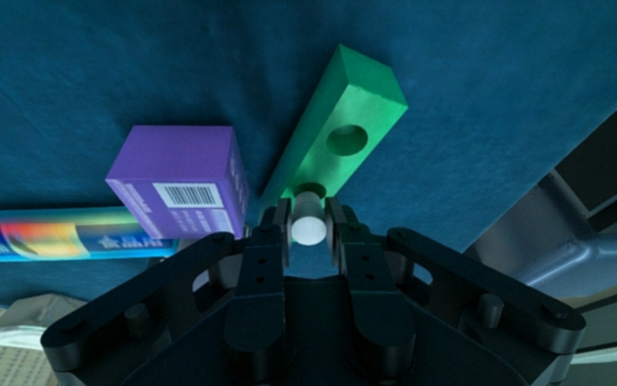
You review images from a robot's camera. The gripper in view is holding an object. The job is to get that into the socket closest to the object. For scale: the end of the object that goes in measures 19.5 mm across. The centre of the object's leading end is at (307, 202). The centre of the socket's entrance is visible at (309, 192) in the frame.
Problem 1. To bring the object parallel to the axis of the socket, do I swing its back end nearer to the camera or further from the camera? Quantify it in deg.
22° further

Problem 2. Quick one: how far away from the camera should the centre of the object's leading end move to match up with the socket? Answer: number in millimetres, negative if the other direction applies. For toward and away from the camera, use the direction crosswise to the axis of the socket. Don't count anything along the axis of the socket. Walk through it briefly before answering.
Leading end at (307, 202), socket at (309, 192)
Gap along the axis ≈ 4.9 mm
Pushed straight in, it lands at (307, 196)
Its miss has a component of 3.1 px further from the camera
Scale that way ≈ 0.92 px/mm
Offset = 3.1 / 0.92 = 3.4 mm
Answer: -3.4

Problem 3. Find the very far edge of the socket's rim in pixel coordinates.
(310, 202)

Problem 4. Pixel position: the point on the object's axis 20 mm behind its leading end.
(308, 220)

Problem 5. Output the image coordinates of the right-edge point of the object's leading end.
(320, 201)

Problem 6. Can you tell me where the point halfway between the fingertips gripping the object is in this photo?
(308, 218)

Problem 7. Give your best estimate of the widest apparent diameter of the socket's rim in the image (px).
34

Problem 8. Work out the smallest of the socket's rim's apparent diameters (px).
20

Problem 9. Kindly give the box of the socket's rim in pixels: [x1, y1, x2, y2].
[292, 182, 326, 202]

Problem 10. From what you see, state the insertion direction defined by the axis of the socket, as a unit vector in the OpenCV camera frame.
[-0.05, -0.79, 0.61]

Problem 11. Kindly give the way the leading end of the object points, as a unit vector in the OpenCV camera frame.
[-0.02, -0.51, 0.86]

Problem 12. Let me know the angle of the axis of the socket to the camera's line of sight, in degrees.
53

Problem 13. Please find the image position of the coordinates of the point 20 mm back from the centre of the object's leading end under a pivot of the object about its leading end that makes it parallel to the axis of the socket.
(309, 229)

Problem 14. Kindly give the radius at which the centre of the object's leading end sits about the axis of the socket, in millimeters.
3.8
